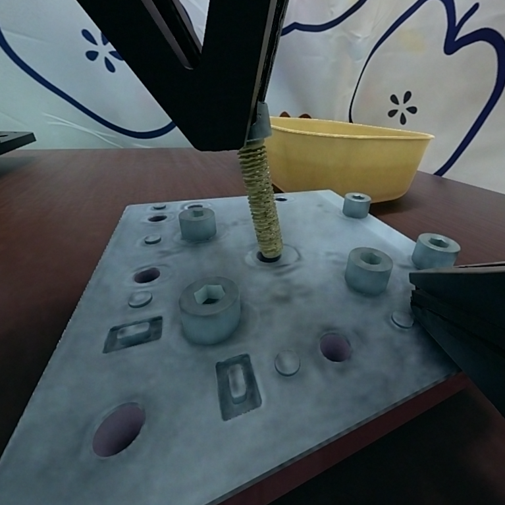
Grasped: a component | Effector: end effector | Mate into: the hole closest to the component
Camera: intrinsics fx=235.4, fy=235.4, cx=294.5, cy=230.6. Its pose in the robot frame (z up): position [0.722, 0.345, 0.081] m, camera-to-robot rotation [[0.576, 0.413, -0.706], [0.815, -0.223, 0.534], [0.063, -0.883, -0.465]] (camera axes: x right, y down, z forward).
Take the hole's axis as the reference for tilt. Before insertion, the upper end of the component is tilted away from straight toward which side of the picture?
Left
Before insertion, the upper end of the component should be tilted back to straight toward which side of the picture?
Right
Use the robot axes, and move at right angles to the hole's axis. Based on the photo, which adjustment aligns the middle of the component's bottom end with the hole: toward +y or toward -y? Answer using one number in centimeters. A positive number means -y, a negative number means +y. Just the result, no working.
0.0
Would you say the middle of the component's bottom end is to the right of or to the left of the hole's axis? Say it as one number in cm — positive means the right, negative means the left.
0.1
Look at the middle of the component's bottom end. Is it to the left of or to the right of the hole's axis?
right
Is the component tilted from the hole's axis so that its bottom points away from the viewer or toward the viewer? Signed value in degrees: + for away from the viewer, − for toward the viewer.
-1
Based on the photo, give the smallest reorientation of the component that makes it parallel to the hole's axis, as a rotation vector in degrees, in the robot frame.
[-9, 7, 0]
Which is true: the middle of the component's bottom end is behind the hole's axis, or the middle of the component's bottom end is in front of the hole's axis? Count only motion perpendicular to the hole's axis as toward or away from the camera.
in front
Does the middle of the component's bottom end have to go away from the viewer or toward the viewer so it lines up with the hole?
away
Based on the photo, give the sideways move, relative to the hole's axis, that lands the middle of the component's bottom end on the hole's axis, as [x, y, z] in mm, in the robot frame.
[-2.7, 0.1, 0.0]
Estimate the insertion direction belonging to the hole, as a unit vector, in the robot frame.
[0.00, 0.00, -1.00]
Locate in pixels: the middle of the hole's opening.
(268, 255)
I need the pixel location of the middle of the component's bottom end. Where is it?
(272, 253)
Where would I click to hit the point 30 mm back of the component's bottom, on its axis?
(253, 160)
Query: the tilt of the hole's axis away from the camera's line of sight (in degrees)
56°
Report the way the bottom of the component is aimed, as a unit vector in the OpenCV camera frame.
[0.13, 0.88, 0.45]
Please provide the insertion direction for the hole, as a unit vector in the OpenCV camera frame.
[-0.06, 0.88, 0.47]
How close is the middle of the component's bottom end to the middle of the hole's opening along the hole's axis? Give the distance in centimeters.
0.2 cm
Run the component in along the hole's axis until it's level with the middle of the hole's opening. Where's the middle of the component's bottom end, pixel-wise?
(272, 259)
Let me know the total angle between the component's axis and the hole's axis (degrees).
11°
